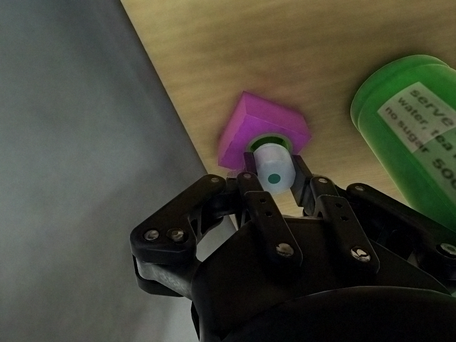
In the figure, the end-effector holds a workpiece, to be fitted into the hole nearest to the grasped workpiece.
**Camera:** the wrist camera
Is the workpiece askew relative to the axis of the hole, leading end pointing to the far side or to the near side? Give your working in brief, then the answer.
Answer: Leading end at (269, 157)
20 mm back along its center line: (272, 171)
If it were straight, that would be at (273, 176)
The difference has a component of 4.1 px to the near side
At about 0.9 px/mm, that's 4.1 / 0.9 = 4.6 mm
Its tail end leans asin(4.6 / 20) = 13° that way, so its leading end points to the far side
=> far side
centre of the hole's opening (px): (268, 151)
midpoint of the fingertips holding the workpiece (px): (270, 164)
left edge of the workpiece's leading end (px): (253, 160)
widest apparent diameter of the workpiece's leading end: 33 px
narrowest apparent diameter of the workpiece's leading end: 27 px
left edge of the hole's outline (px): (249, 155)
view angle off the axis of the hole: 44°
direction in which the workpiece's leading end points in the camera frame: [0.04, -0.57, 0.82]
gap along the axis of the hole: 5.7 mm
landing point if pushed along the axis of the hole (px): (268, 152)
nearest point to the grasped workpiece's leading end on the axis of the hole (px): (269, 156)
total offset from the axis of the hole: 0.6 mm
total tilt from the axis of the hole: 13°
